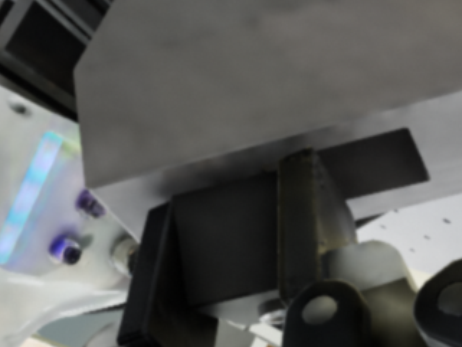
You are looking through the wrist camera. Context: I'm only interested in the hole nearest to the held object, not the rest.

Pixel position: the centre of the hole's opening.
[352, 173]
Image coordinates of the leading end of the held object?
[254, 199]
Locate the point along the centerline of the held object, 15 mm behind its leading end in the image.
[268, 261]
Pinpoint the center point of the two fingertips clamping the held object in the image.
[249, 212]
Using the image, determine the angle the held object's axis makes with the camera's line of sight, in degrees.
64°
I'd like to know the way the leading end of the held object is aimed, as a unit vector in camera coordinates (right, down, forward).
[-0.18, -0.90, 0.40]
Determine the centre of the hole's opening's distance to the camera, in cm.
14.7 cm
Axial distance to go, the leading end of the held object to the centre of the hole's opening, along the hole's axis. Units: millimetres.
2.5 mm
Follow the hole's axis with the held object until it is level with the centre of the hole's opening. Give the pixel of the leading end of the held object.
[252, 189]
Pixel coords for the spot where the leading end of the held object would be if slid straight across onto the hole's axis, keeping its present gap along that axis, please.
[355, 183]
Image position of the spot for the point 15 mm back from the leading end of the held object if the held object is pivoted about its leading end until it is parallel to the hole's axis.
[268, 261]
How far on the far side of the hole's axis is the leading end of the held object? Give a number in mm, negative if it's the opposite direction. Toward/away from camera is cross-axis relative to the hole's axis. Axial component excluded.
-5.1
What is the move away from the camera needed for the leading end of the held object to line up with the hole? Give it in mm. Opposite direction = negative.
5.1
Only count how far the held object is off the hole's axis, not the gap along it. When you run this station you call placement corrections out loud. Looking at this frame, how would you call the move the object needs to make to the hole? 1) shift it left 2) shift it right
2
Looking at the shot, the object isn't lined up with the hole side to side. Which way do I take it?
Right
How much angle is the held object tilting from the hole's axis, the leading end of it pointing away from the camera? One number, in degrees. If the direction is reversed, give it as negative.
0
